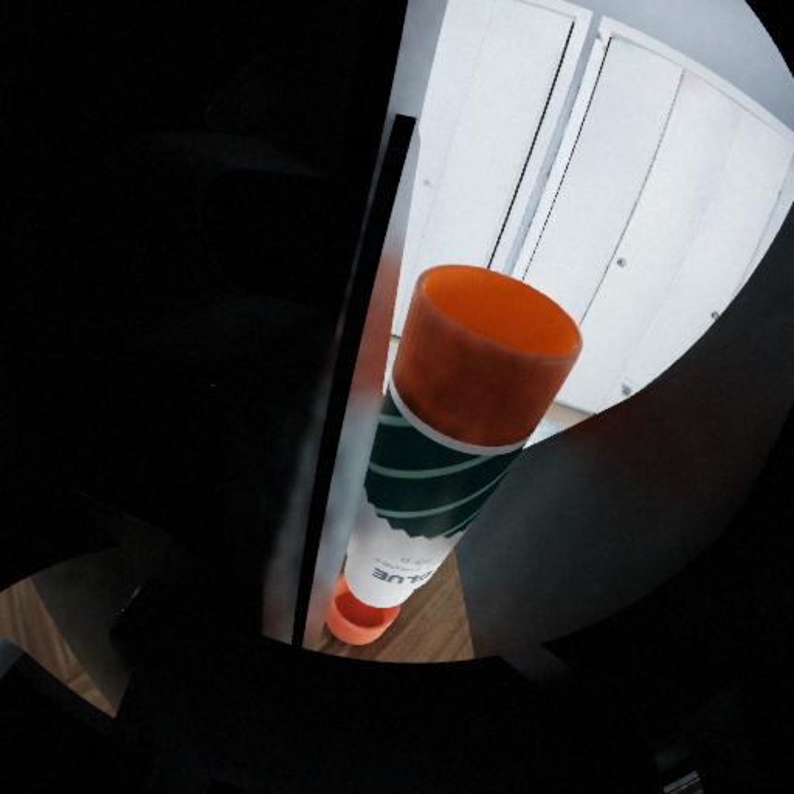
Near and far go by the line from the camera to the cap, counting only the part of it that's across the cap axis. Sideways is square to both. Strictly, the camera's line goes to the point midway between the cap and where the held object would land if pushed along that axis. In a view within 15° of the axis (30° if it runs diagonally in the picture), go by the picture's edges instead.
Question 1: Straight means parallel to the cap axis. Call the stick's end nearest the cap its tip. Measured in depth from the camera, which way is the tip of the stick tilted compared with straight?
Away from the camera
